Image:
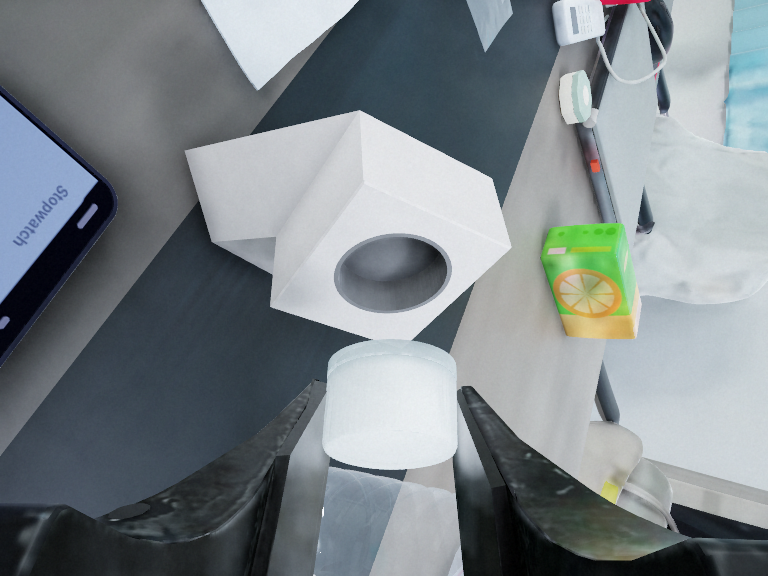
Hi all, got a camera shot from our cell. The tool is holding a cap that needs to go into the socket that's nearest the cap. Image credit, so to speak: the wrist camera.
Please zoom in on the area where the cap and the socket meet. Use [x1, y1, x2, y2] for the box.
[190, 120, 610, 540]
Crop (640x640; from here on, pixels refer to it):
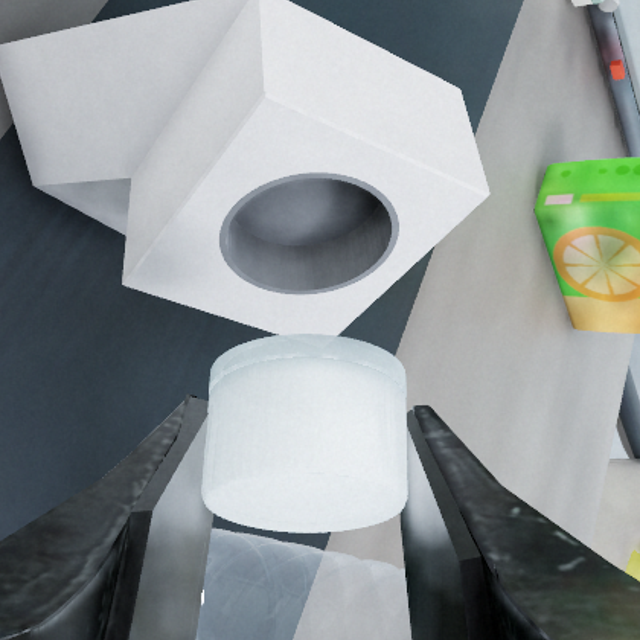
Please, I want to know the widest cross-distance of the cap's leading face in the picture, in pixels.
195 px
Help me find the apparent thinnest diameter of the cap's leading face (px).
82 px
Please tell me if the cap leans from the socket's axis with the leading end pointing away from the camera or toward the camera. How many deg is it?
toward, 8°
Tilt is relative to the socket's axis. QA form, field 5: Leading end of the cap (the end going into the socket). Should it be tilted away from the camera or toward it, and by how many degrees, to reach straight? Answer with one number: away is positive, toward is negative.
8°
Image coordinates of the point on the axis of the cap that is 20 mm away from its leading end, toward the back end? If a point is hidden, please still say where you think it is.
(304, 501)
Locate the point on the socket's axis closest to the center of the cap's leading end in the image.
(324, 399)
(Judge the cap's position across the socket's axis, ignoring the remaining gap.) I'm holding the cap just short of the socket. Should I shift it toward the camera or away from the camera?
I should shift it away from the camera.
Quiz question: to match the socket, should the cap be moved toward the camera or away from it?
Away from it
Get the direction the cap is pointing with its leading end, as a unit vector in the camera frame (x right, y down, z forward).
[0.03, -0.85, 0.53]
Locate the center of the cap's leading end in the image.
(307, 379)
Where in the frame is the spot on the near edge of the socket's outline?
(304, 178)
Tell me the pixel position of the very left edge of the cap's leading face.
(209, 378)
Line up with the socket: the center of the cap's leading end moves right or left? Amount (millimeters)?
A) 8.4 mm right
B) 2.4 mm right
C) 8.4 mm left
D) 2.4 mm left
B
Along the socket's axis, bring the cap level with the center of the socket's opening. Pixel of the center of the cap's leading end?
(294, 215)
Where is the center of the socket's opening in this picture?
(309, 238)
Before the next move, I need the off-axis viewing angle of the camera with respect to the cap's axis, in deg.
66°
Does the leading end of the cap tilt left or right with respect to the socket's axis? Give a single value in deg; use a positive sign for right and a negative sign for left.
5
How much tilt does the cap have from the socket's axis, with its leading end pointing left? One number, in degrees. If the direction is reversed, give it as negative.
-5
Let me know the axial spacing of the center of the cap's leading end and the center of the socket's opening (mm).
36.6 mm
